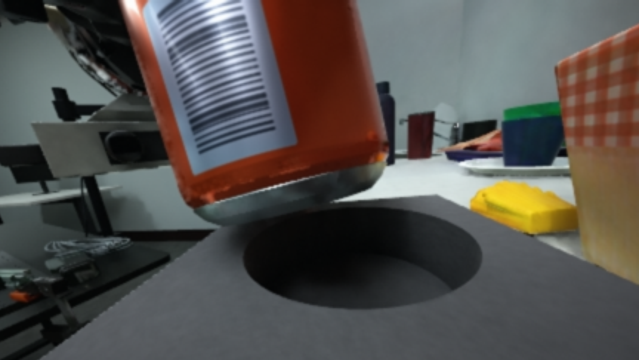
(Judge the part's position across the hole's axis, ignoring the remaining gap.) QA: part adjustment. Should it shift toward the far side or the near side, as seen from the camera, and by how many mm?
Near side, 7.7 mm
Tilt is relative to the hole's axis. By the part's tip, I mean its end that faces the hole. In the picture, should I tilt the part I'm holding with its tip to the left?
Yes
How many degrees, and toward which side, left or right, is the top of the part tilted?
9 degrees, left
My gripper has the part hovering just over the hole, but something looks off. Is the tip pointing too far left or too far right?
Too far right.
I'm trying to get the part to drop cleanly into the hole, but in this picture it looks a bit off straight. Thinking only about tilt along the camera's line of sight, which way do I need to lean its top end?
Toward the camera
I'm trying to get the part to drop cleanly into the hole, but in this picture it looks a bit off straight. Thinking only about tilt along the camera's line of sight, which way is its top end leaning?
Away from the camera
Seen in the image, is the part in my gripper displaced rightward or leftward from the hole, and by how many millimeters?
Leftward, 17.0 mm
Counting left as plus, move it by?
-17.0 mm
